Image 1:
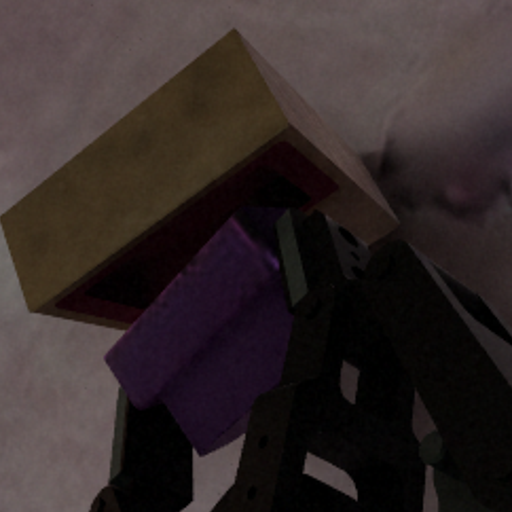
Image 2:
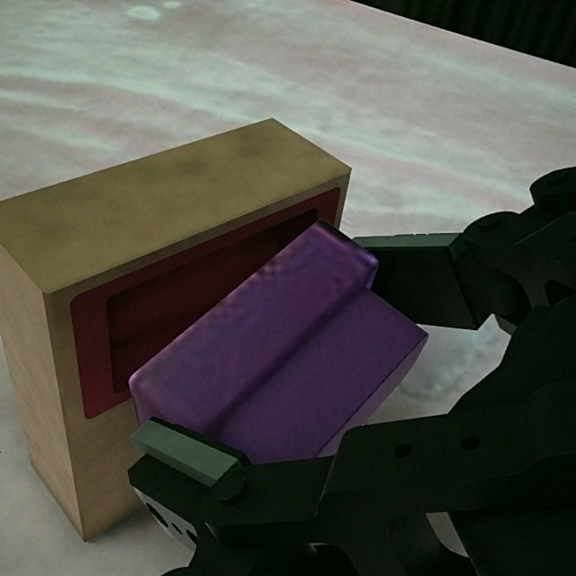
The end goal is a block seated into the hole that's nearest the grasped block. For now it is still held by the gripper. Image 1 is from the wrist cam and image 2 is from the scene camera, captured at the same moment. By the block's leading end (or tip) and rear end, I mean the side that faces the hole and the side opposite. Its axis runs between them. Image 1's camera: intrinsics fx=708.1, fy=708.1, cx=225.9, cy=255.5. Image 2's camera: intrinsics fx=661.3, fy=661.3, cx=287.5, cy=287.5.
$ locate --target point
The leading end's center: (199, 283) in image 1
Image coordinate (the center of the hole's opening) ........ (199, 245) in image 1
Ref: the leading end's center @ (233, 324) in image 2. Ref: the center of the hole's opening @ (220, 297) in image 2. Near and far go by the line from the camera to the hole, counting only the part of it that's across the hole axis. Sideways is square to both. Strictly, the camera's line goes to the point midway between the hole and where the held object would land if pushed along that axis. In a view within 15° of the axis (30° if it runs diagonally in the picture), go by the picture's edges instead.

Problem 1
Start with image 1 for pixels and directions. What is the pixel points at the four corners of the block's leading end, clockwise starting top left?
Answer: (240, 205), (298, 208), (167, 344), (100, 359)

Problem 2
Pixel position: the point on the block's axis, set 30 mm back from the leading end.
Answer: (261, 368)

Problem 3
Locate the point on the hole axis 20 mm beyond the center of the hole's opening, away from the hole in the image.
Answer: (226, 304)

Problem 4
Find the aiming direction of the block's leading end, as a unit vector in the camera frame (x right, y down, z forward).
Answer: [-0.57, -0.75, 0.34]

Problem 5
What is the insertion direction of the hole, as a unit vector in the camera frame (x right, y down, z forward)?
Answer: [-0.39, -0.82, 0.42]

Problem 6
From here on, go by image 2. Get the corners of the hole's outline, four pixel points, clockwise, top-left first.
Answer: (105, 297), (318, 206), (302, 296), (113, 396)

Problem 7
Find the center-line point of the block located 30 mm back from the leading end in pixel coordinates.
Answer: (326, 402)

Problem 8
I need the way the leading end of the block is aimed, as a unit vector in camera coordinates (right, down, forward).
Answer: [-0.75, -0.59, 0.31]

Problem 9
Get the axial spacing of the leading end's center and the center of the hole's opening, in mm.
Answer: 10.7 mm

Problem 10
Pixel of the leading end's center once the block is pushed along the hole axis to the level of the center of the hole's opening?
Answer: (206, 300)

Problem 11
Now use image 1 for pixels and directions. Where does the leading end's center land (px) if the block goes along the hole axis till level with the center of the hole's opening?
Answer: (185, 253)

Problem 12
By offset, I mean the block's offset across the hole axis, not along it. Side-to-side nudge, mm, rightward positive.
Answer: 4.6 mm

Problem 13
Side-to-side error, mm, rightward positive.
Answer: -4.6 mm

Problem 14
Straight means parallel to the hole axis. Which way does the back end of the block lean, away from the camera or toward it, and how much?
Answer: Away from the camera, 5 degrees.

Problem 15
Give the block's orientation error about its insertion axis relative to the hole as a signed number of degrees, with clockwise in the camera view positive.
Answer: -11°
